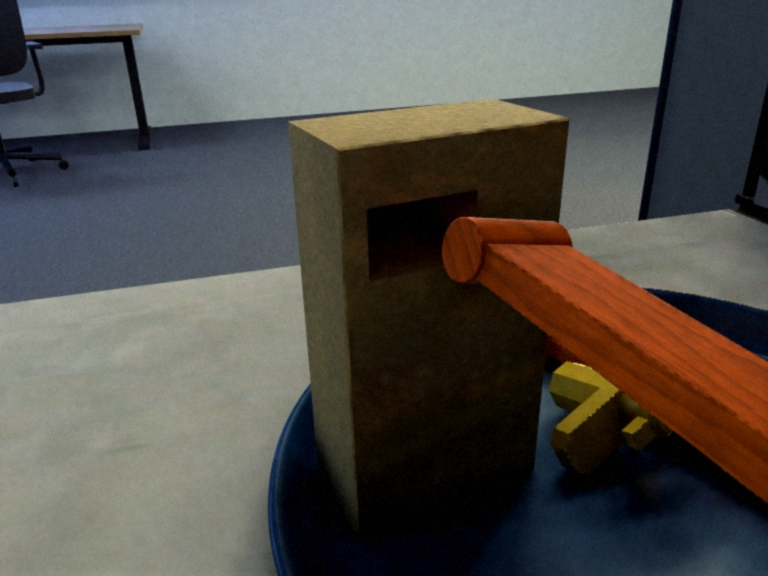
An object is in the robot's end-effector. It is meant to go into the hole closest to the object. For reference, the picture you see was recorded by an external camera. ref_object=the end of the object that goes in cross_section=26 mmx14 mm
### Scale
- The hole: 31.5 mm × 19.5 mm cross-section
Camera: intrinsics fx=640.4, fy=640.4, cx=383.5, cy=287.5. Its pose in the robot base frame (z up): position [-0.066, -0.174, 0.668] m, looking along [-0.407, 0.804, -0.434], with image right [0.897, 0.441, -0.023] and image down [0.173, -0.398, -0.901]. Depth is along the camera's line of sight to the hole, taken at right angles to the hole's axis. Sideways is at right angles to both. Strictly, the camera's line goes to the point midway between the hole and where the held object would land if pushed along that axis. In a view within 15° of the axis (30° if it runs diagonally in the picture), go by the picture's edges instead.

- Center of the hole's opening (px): (424, 235)
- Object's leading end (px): (489, 238)
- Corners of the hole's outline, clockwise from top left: (366, 208), (477, 189), (474, 258), (369, 282)
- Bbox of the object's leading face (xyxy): [438, 218, 536, 256]
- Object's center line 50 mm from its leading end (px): (661, 353)
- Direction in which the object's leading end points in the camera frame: [-0.46, -0.45, 0.76]
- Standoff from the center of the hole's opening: 21.3 mm
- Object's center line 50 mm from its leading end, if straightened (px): (658, 335)
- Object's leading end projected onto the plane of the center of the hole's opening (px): (442, 212)
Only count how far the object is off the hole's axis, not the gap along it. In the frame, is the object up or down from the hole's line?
It's up from the line in the frame.
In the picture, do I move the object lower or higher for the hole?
Move it lower in the picture.
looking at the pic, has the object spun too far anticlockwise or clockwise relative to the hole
clockwise
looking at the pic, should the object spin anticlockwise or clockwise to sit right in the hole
anticlockwise
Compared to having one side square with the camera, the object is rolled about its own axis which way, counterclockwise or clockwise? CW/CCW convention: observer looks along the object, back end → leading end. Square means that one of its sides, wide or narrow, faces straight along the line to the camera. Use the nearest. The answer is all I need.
Counterclockwise
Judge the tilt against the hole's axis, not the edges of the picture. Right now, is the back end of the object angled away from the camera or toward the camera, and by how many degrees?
Away from the camera, 5 degrees
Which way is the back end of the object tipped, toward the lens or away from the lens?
Away from the lens
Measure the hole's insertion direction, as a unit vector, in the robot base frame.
[-0.78, 0.62, 0.00]
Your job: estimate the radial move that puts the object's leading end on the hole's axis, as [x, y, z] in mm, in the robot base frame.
[-3.4, -4.2, -5.4]
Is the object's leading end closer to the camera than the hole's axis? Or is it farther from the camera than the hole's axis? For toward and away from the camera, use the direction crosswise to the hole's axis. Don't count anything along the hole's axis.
Farther
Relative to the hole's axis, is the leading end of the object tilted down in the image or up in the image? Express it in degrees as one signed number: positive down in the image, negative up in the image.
-3
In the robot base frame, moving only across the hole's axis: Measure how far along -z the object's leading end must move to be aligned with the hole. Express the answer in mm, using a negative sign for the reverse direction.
+5.4
